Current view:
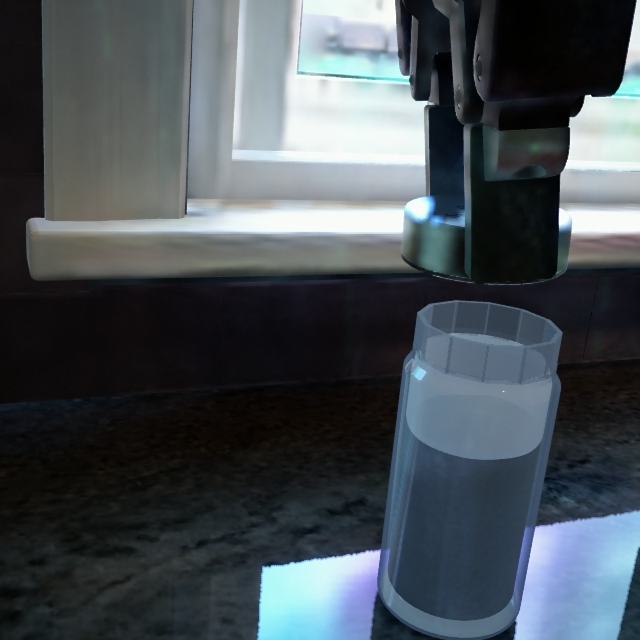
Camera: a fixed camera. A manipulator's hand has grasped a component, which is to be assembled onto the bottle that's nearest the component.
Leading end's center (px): [482, 260]
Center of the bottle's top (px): [489, 322]
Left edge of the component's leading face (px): [401, 252]
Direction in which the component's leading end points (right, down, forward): [-0.03, 0.94, 0.35]
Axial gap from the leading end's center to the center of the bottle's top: 15.1 mm
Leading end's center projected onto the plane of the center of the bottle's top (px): [474, 312]
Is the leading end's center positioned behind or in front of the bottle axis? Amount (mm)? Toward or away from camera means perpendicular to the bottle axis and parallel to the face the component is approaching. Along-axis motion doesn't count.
Behind, 7.3 mm
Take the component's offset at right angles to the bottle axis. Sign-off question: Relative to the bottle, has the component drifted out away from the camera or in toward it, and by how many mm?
Out away from the camera, 7.3 mm
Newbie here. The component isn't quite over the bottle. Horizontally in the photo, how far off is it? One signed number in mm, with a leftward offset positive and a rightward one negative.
+4.2 mm
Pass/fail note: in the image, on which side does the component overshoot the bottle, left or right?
Left
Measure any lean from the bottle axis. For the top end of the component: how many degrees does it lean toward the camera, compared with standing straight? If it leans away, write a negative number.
+2.4°
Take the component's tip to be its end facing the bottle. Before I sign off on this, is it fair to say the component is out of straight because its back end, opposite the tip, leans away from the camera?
No
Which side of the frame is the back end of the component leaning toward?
Left
